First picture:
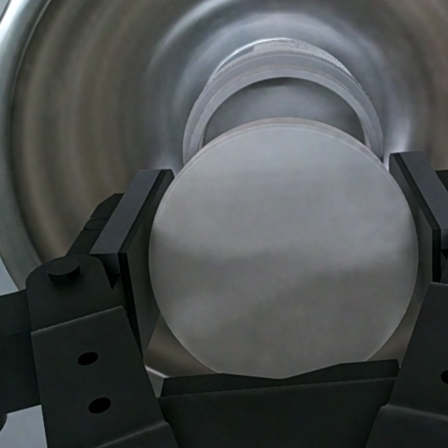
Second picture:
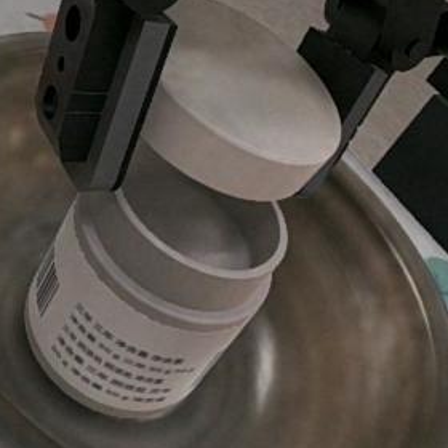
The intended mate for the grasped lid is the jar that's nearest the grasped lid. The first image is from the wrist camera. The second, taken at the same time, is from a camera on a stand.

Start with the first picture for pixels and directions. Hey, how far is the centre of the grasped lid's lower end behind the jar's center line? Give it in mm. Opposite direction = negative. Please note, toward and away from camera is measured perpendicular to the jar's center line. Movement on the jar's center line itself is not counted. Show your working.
The first picture: leading end at (285, 241), jar at (285, 164)
The second picture: leading end at (213, 107), jar at (202, 196)
Let g be the gap along the axis, d the offset away from the first picture's camera, and s the offset to the right in the first picture
s ≈ -0.9 mm
In the first picture it looks 15.6 mm out along the axis: 0.25 g + 0.97 d + 0.01 s = 15.6
In the second picture it looks 17.3 mm out along the axis: 0.81 g + 0.39 d - 0.43 s = 17.3
Solving: g = 15.0 mm, d = 12.2 mm
=> 12.2
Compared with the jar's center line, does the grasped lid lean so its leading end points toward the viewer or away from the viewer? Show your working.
If it were straight, the grasped lid would be seen about 20° from end-on
It's seen about 15° from end-on
Its rear end leans 20 - 15 = 5° toward the viewer, so its leading end points away from the viewer
=> Away
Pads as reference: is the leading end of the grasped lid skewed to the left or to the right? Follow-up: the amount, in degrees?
0 deg
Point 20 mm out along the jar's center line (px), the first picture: (286, 189)
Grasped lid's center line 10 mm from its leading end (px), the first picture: (284, 255)
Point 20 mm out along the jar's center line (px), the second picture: (246, 128)
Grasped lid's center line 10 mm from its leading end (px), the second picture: (237, 75)
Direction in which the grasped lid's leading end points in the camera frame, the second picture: [-0.50, 0.69, 0.52]
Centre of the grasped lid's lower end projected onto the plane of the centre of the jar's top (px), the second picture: (183, 156)
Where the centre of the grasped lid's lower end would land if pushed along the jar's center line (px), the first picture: (284, 217)
